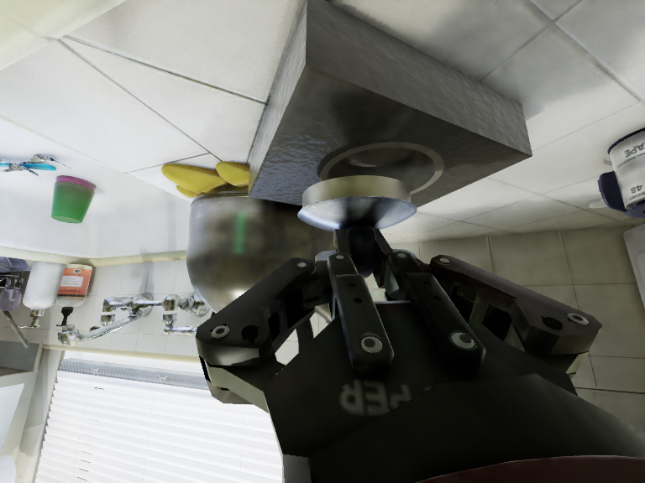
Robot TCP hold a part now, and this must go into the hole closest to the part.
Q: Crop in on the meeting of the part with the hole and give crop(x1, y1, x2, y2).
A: crop(220, 50, 500, 330)
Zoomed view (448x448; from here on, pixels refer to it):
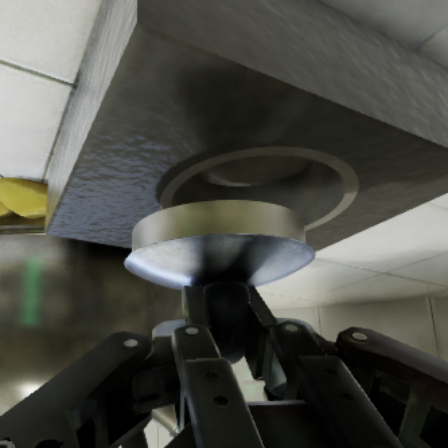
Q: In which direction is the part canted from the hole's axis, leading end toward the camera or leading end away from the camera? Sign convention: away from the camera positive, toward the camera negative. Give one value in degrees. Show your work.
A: If it were straight, the part would be seen about 66° from end-on
It's seen about 71° from end-on
Its back end leans 71 - 66 = 5° away from the camera, so its leading end points toward the camera
=> -5
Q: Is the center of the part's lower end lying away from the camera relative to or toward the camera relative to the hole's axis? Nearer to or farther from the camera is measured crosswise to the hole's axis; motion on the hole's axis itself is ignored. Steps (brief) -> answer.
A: Leading end at (216, 233), hole at (254, 204)
Gap along the axis ≈ 20.9 mm
Pushed straight in, it lands at (214, 187)
Its miss has a component of 20.1 px toward the camera
Scale that way ≈ 1.12 px/mm
Offset = 20.1 / 1.12 = 17.9 mm
=> toward
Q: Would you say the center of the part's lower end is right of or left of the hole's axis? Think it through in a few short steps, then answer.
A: Leading end at (216, 233), hole at (254, 204)
Gap along the axis ≈ 20.9 mm
Pushed straight in, it lands at (214, 187)
Its miss has a component of 39.0 px left
Scale that way ≈ 2.33 px/mm
Offset = 39.0 / 2.33 = 16.7 mm
=> left
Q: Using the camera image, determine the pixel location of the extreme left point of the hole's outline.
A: (172, 211)
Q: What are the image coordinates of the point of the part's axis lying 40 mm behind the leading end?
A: (219, 331)
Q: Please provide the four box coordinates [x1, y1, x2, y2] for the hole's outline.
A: [171, 155, 345, 237]
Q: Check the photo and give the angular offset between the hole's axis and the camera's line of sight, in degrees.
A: 63 degrees
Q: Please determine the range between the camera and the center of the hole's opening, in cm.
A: 19.9 cm
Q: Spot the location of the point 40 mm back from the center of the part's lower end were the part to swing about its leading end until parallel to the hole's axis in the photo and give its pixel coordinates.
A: (218, 330)
